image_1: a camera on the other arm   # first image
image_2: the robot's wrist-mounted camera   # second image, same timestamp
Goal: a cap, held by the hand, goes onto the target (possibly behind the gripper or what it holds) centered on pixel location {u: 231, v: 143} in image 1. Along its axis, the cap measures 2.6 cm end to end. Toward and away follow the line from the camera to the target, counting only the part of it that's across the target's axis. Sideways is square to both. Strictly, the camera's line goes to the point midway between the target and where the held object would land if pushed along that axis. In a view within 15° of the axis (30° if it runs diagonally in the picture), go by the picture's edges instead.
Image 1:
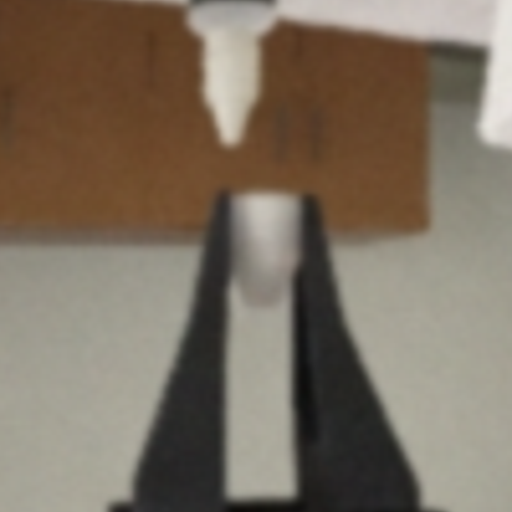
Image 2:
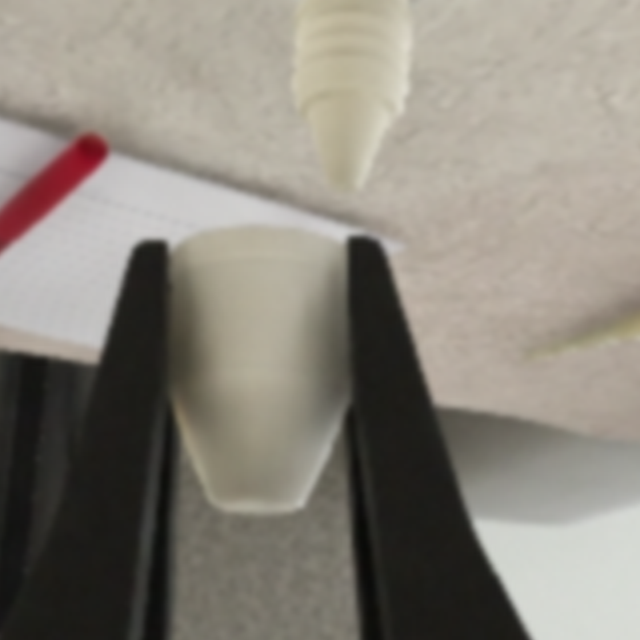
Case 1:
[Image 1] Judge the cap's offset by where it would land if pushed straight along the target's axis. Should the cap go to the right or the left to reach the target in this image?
The left

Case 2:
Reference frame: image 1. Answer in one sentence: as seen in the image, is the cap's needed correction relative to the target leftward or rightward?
Its needed correction is leftward.

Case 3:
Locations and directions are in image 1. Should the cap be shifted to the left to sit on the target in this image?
Yes

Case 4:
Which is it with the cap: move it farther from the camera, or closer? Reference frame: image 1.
Move it closer to the camera, 9.3 mm.

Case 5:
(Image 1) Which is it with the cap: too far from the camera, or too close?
Too far from the camera, 9.3 mm.

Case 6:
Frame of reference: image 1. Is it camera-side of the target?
No.
